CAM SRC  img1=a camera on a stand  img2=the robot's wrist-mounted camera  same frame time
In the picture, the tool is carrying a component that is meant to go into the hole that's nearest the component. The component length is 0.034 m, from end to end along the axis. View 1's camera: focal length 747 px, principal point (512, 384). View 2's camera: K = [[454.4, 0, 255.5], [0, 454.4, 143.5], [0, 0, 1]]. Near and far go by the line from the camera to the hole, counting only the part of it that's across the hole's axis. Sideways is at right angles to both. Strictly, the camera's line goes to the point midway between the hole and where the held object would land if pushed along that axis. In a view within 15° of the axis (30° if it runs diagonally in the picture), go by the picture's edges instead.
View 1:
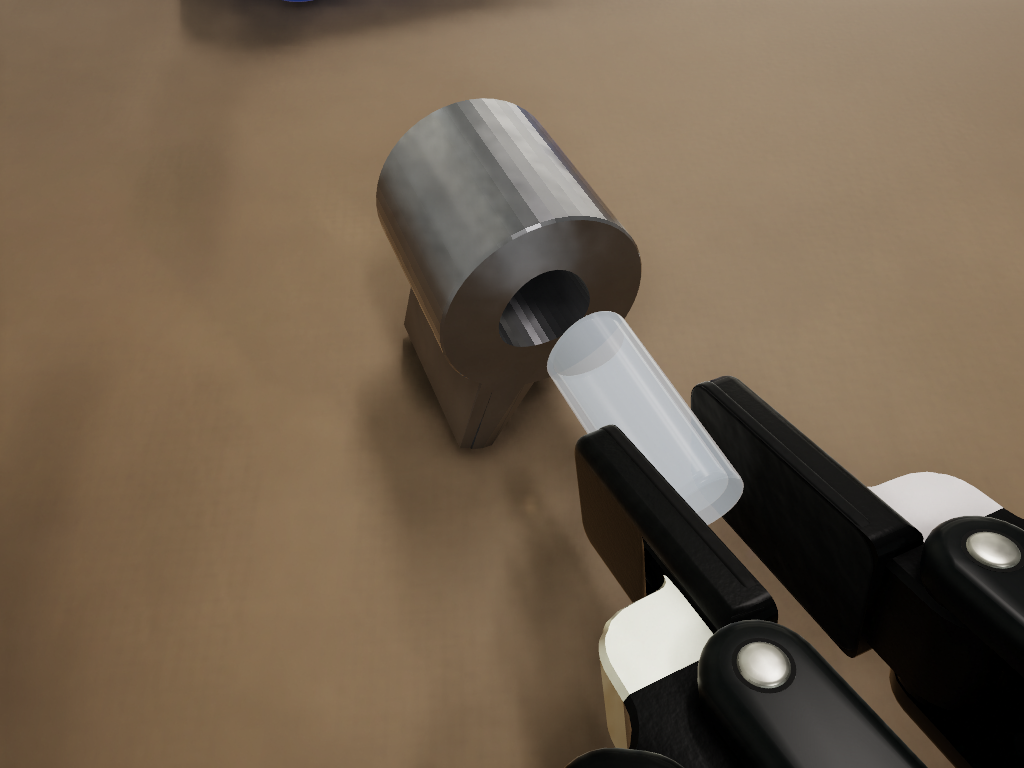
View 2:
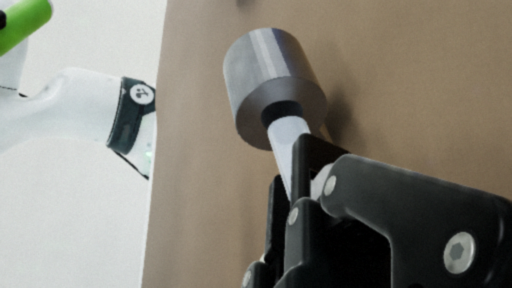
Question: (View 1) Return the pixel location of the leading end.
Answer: (589, 347)
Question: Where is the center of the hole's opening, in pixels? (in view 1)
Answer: (545, 310)
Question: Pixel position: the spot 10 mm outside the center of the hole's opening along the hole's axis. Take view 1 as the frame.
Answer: (569, 349)
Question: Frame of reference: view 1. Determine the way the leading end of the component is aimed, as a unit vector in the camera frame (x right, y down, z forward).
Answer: [-0.40, -0.70, 0.59]
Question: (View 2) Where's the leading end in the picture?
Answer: (287, 131)
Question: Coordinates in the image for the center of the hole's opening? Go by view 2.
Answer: (282, 116)
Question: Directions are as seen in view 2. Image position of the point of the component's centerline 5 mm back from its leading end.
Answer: (290, 139)
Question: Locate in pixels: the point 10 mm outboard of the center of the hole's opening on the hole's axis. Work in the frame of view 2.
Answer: (287, 132)
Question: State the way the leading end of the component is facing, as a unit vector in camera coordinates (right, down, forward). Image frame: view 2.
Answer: [-0.17, -0.65, 0.74]
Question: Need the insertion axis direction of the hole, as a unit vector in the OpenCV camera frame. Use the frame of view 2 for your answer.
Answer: [-0.18, -0.67, 0.72]
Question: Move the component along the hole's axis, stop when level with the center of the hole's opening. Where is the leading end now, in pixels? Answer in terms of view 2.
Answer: (280, 111)
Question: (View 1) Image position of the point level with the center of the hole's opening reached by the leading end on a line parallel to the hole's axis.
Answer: (557, 298)
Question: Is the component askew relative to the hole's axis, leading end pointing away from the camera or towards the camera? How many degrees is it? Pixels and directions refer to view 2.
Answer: away, 1°
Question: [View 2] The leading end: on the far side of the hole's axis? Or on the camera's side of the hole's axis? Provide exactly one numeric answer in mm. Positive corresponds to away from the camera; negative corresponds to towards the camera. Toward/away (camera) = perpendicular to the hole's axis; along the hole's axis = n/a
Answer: -3
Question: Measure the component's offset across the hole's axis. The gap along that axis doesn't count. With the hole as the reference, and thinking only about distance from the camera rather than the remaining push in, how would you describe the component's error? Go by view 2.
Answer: Closer to the camera than the target
